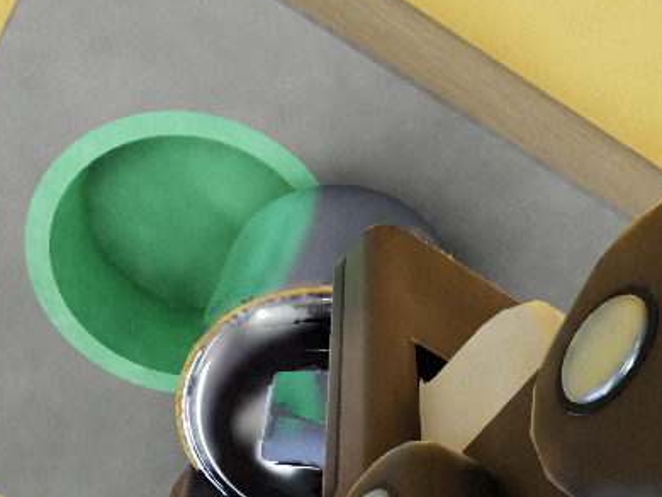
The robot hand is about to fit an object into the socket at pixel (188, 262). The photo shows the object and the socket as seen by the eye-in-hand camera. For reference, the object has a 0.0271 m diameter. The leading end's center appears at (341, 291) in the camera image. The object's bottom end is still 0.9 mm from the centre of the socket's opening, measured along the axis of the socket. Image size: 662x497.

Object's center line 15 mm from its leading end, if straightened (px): (338, 359)
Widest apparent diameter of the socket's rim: 277 px
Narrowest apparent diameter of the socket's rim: 237 px

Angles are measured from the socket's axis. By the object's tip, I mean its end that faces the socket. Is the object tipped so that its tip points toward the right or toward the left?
Its tip points toward the right.

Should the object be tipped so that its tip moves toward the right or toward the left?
Its tip should move toward the left.
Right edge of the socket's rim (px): (321, 288)

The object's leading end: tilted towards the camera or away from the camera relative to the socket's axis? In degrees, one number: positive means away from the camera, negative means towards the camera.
0.9
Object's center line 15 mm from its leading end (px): (331, 356)
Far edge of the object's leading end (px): (319, 387)
